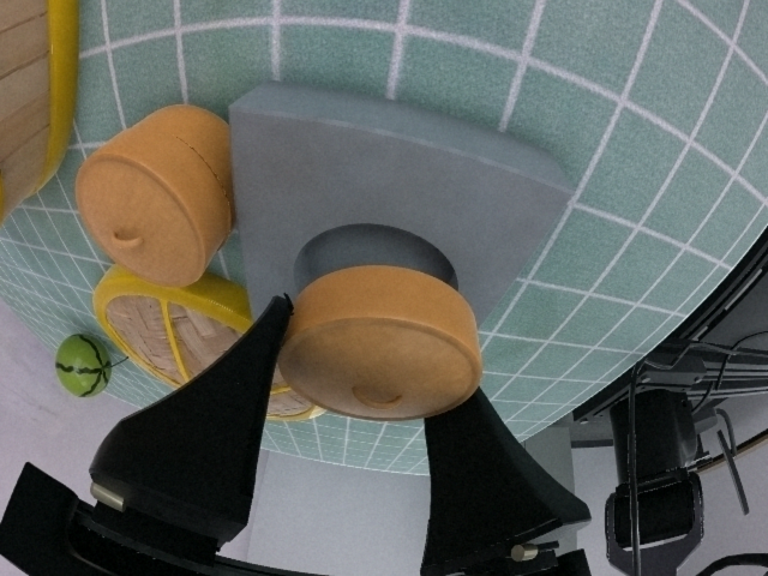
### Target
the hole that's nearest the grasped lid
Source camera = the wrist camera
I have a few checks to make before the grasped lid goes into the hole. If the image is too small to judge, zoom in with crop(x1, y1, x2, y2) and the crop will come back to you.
crop(170, 160, 480, 470)
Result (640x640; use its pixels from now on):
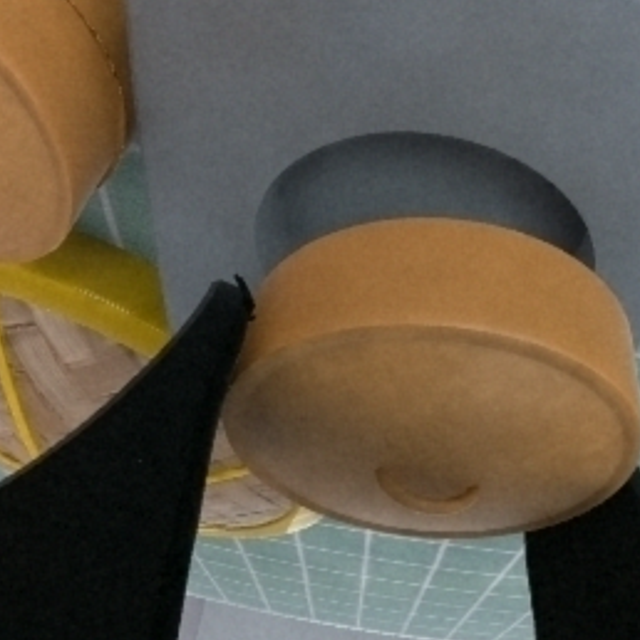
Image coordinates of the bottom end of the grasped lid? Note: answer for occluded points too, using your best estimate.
(437, 363)
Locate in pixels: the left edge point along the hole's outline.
(254, 244)
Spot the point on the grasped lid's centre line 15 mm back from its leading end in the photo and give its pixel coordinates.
(431, 443)
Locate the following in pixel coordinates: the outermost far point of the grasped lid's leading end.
(421, 455)
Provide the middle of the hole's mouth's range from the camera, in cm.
12.5 cm
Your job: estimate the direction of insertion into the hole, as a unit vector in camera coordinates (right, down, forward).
[0.11, -0.75, 0.66]
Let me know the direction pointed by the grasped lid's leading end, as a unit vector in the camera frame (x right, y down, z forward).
[0.06, -0.70, 0.71]
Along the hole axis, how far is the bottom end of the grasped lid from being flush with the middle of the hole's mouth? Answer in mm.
21.5 mm
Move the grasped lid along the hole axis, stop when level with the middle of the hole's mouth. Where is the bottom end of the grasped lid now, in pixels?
(450, 262)
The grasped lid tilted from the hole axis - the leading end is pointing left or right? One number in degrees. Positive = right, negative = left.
-2.3
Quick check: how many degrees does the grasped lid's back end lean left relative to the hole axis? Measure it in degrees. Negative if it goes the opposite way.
-2.3
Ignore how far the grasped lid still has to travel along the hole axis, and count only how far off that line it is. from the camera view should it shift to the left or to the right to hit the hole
to the left
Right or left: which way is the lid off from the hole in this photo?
It's off to the right.
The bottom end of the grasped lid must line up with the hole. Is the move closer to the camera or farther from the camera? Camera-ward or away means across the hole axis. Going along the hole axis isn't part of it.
farther
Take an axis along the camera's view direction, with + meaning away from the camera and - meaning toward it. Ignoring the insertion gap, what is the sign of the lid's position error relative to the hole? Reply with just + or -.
-
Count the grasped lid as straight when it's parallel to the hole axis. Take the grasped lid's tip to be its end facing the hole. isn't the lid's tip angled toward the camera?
no
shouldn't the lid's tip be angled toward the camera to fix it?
yes
